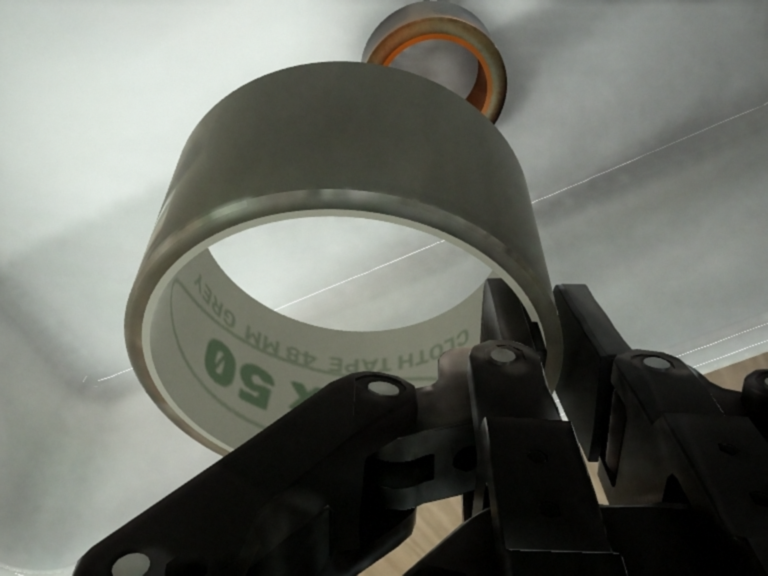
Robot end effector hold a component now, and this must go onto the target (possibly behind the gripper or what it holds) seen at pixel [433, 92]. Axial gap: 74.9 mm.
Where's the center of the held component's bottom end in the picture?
x=353, y=223
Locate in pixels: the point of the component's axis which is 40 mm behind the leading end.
x=347, y=340
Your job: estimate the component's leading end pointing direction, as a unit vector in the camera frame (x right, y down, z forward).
[0.00, -0.67, 0.74]
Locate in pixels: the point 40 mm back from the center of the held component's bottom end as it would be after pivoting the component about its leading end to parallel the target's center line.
x=350, y=316
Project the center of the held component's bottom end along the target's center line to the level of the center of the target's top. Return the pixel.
x=357, y=115
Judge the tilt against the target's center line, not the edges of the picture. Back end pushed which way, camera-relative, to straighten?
Toward the camera.
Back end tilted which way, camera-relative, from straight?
Away from the camera.
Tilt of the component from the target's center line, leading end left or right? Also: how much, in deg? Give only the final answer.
right, 1.9°
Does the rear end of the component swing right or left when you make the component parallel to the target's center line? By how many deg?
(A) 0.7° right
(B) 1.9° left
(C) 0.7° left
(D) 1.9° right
D
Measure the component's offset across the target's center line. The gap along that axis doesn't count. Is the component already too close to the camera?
No
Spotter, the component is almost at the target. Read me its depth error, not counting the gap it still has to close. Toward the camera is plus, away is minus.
-5 mm
